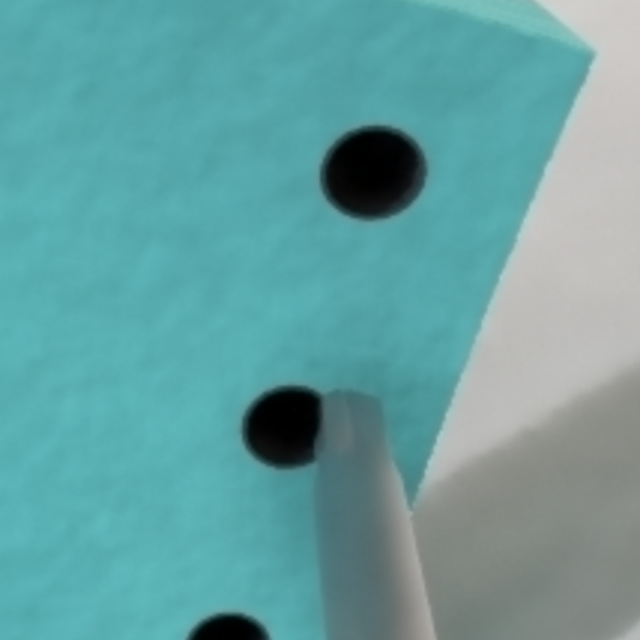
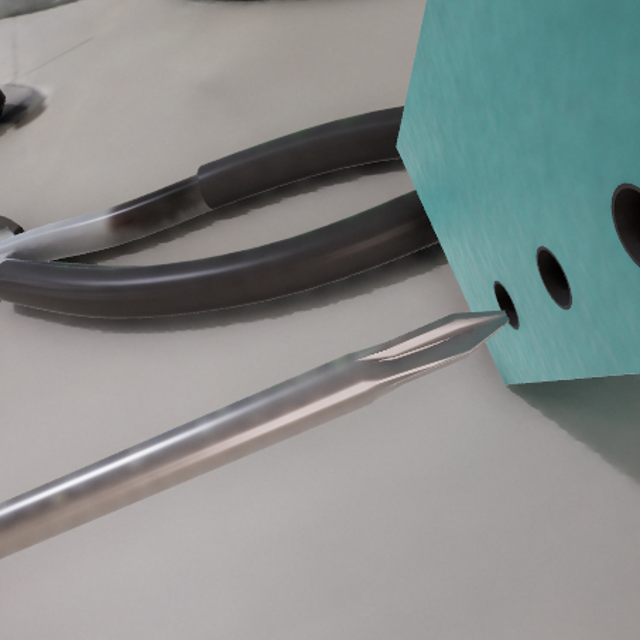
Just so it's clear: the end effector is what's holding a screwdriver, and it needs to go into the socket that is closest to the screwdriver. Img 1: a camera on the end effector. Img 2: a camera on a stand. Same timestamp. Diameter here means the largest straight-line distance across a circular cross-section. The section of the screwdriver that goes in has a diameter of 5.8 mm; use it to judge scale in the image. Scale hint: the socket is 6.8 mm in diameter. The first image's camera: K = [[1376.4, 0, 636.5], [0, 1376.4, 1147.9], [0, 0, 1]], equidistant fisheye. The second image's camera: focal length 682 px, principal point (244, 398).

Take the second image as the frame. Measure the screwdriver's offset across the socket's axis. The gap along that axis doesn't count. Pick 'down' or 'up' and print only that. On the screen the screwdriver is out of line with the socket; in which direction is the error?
down

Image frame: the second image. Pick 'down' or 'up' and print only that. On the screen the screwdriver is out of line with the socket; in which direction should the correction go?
up

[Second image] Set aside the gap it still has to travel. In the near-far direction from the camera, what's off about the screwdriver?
It's too near the camera.
